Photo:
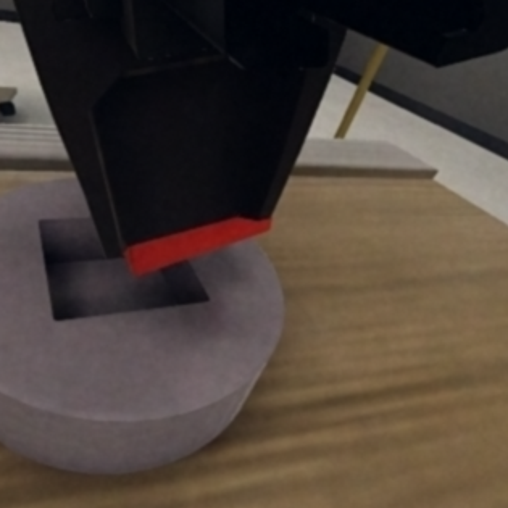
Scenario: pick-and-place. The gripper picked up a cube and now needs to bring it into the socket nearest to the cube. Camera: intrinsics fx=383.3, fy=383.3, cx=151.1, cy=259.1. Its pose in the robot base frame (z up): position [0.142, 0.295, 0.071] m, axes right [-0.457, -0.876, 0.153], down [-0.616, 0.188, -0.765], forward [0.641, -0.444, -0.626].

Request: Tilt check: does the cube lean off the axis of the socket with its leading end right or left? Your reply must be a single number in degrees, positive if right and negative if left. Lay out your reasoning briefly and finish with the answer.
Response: Leading end at (174, 210)
10 mm back along its center line: (173, 170)
If it were straight, that would be at (184, 167)
The difference has a component of 10.9 px left
At about 5.06 px/mm, that's 10.9 / 5.06 = 2.2 mm
Its back end leans asin(2.2 / 10) = 13° that way, so its leading end points right
Final answer: 13
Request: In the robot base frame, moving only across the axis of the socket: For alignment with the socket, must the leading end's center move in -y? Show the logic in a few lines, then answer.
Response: Move right ≈ -10.2 mm, along [-0.54, -0.84, 0.00]
Move away from the camera ≈ -7.1 mm, along [0.84, -0.54, 0.00]
y: -10.2 × -0.84 + -7.1 × -0.54 = 12.4 mm
Final answer: no
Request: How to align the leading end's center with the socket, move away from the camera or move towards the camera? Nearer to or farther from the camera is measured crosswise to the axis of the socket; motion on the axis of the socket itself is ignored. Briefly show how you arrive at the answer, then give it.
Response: Leading end at (174, 210), socket at (118, 257)
Gap along the axis ≈ 9.9 mm
Pushed straight in, it lands at (166, 246)
Its miss has a component of 19.6 px away from the camera
Scale that way ≈ 2.74 px/mm
Offset = 19.6 / 2.74 = 7.2 mm
Final answer: towards
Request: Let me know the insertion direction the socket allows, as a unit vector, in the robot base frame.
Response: [0.00, 0.00, -1.00]
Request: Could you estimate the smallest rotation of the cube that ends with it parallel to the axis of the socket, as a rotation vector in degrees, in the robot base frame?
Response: [15, 0, 0]
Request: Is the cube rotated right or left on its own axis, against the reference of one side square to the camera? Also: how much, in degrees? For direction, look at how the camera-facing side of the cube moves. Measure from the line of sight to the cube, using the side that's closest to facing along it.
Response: right, 22°
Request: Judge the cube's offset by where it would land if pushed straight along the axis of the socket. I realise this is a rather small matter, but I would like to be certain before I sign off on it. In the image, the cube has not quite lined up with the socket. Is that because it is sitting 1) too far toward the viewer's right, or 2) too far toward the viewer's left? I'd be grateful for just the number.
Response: 1
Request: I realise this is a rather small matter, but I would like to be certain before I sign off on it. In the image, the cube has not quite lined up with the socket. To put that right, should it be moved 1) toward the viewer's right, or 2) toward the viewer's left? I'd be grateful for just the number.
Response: 2
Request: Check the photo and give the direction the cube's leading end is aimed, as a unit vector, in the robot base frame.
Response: [0.01, -0.26, -0.97]
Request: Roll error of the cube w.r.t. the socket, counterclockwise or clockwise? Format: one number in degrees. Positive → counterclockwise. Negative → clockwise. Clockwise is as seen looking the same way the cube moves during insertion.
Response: 4
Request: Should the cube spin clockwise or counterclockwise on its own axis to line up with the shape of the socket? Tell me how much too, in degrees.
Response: clockwise, 4°
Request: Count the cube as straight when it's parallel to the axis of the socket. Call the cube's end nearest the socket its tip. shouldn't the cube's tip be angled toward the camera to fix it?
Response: yes
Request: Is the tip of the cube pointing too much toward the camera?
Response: No
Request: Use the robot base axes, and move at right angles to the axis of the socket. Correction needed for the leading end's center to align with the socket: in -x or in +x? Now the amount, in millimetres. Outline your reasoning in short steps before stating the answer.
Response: Move right ≈ -10.2 mm, along [-0.54, -0.84, 0.00]
Move away from the camera ≈ -7.1 mm, along [0.84, -0.54, 0.00]
x: -10.2 × -0.54 + -7.1 × 0.84 = -0.5 mm
Final answer: -x, 0.5 mm
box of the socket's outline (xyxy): [37, 214, 211, 321]
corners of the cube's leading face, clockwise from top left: (92, 192), (204, 159), (271, 231), (134, 278)
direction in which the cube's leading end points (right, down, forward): [0.08, 0.69, 0.72]
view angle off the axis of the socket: 51°
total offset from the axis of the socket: 12.4 mm
